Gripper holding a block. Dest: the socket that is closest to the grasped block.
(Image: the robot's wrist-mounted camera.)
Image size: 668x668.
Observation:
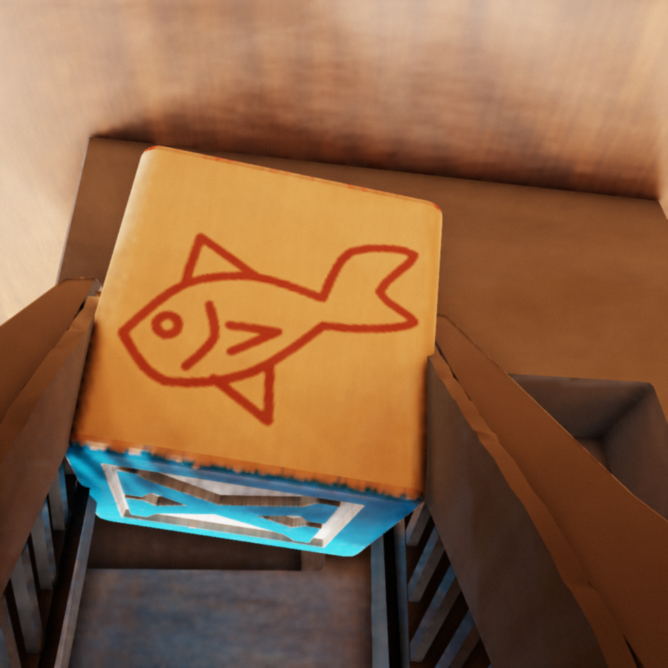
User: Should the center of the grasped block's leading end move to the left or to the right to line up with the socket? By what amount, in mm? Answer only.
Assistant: Left, 5.2 mm
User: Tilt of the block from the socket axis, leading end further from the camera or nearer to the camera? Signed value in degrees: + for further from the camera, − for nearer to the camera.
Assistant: 12
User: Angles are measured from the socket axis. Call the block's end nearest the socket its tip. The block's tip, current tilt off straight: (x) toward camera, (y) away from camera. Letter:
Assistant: y
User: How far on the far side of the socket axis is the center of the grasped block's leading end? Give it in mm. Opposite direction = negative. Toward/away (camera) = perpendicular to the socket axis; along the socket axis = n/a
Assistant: 0.3
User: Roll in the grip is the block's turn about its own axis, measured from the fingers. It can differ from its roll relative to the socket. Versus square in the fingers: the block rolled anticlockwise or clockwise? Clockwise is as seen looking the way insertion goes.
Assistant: Clockwise
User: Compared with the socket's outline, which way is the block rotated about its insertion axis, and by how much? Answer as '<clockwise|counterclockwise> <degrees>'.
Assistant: clockwise 8
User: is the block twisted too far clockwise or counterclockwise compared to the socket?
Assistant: clockwise
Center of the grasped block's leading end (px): [249, 416]
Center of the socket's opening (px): [202, 451]
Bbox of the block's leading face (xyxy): [95, 288, 378, 559]
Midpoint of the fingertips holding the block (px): [255, 343]
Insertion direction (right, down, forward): [-0.19, 0.60, 0.78]
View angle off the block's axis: 19 degrees
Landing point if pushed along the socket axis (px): [242, 454]
